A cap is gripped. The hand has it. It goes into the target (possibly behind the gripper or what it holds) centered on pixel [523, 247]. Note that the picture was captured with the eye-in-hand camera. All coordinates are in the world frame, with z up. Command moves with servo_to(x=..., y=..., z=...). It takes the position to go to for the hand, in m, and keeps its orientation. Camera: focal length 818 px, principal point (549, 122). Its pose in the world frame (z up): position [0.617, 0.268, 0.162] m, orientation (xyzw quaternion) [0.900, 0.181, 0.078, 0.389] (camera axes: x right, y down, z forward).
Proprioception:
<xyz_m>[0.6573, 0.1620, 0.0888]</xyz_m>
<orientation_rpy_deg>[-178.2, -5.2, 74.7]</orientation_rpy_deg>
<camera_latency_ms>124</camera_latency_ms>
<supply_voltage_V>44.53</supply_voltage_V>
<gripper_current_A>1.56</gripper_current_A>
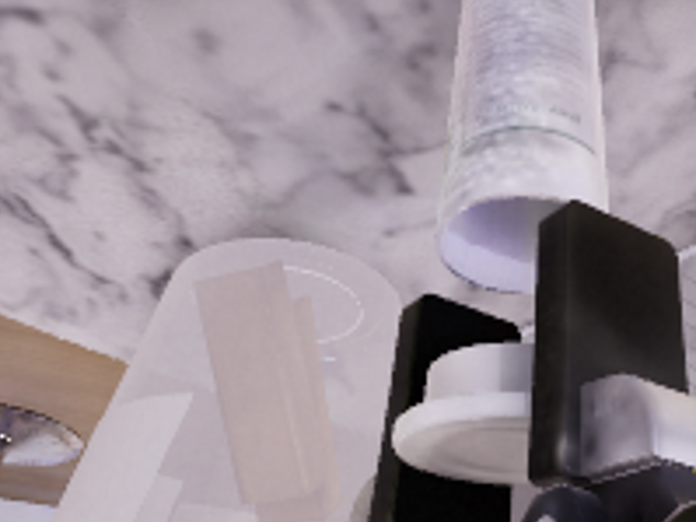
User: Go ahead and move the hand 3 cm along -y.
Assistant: servo_to(x=0.6573, y=0.1320, z=0.0888)
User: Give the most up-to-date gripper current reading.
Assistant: 1.56 A
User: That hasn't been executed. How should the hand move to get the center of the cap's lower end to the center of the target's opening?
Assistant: servo_to(x=0.6575, y=0.1614, z=0.0649)
